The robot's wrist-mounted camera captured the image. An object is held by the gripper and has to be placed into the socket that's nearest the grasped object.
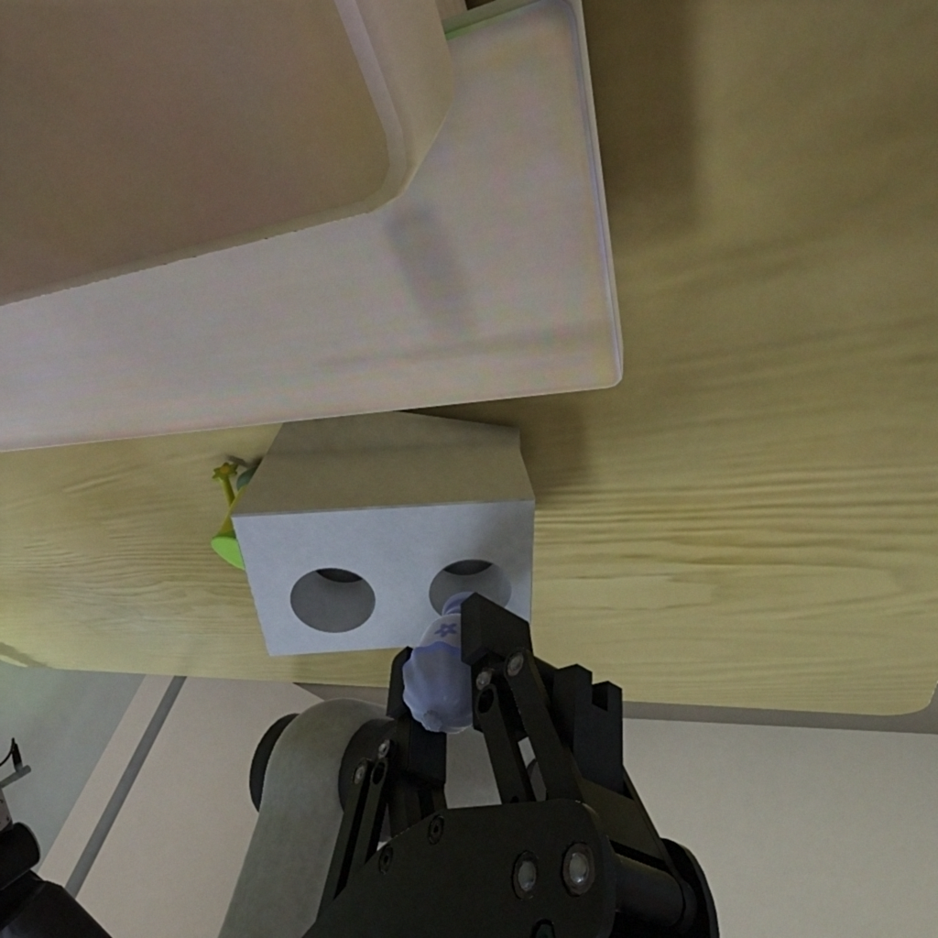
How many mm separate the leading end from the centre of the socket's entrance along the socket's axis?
11.7 mm
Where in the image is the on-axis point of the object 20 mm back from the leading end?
(455, 663)
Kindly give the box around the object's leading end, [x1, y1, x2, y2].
[443, 590, 507, 646]
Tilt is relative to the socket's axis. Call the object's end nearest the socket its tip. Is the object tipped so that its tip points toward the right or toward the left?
Its tip points toward the right.
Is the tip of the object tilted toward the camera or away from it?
away
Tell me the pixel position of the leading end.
(474, 619)
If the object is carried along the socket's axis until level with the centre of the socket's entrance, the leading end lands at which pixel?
(471, 593)
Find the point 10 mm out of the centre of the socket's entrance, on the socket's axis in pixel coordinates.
(472, 614)
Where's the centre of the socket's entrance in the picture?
(470, 592)
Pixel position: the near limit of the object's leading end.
(473, 590)
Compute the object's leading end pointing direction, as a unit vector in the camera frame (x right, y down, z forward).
[0.26, -0.35, 0.90]
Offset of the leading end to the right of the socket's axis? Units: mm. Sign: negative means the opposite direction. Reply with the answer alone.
0.4
